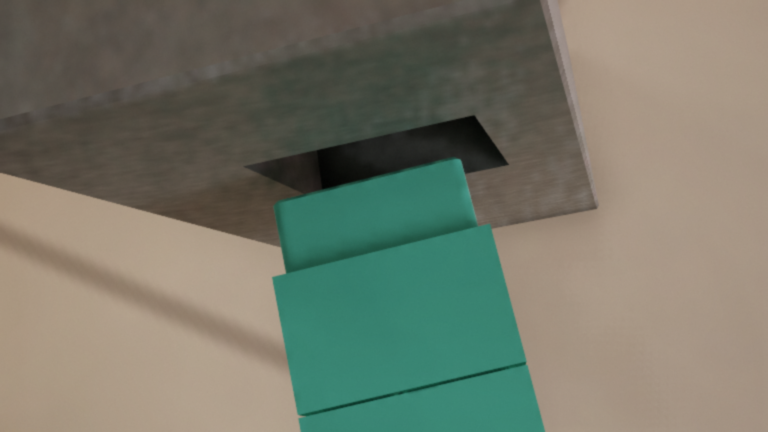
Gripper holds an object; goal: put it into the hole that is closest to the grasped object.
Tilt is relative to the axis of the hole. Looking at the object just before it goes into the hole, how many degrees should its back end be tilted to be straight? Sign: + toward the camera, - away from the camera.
-6°
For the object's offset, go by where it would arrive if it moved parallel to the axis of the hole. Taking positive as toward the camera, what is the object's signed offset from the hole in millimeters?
-1 mm
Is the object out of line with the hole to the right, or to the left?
left
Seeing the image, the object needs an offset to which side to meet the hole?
The right
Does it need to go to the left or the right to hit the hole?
right
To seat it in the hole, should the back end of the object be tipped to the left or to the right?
left
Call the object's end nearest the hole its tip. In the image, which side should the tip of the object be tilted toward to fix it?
Right
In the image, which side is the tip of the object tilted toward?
Left
